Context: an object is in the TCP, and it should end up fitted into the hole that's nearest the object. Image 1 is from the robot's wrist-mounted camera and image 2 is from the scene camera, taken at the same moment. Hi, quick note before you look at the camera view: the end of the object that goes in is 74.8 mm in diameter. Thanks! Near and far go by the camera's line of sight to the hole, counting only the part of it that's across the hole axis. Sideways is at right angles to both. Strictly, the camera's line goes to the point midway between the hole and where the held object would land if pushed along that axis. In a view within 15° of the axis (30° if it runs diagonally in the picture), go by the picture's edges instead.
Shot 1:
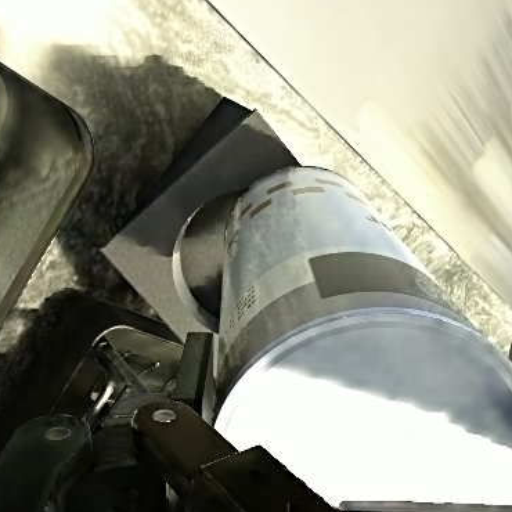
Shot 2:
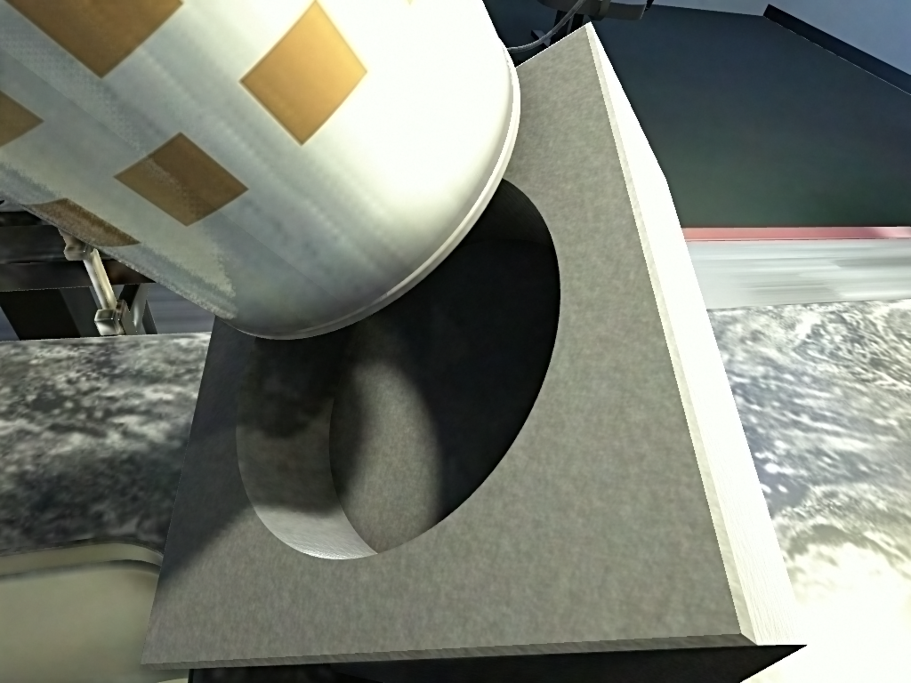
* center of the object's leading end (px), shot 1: (300, 243)
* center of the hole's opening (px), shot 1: (247, 267)
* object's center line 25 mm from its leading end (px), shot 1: (305, 259)
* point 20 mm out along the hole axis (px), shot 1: (246, 275)
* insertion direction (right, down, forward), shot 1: [0.07, -0.27, 0.96]
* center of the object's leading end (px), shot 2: (339, 164)
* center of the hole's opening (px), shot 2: (370, 340)
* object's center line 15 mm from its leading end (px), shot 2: (287, 108)
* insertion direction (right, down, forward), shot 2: [0.56, 0.39, 0.73]
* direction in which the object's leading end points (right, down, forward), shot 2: [0.43, 0.39, 0.81]
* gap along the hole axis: 16.9 mm
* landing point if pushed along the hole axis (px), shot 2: (395, 213)
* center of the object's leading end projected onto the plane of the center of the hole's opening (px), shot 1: (299, 238)
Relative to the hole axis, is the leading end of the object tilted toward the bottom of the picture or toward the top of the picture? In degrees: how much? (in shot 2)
4 degrees down
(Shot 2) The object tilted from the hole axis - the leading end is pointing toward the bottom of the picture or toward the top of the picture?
down
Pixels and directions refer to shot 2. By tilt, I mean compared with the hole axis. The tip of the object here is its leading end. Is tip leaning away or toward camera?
away
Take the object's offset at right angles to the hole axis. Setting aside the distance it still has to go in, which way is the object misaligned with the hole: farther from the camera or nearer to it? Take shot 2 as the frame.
Farther
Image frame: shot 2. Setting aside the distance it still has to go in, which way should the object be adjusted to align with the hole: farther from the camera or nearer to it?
Nearer
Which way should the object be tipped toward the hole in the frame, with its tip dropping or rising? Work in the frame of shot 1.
dropping
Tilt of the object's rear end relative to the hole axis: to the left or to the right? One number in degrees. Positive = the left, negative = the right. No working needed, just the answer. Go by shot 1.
-3
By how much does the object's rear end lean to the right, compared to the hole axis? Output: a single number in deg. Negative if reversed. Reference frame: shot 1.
3
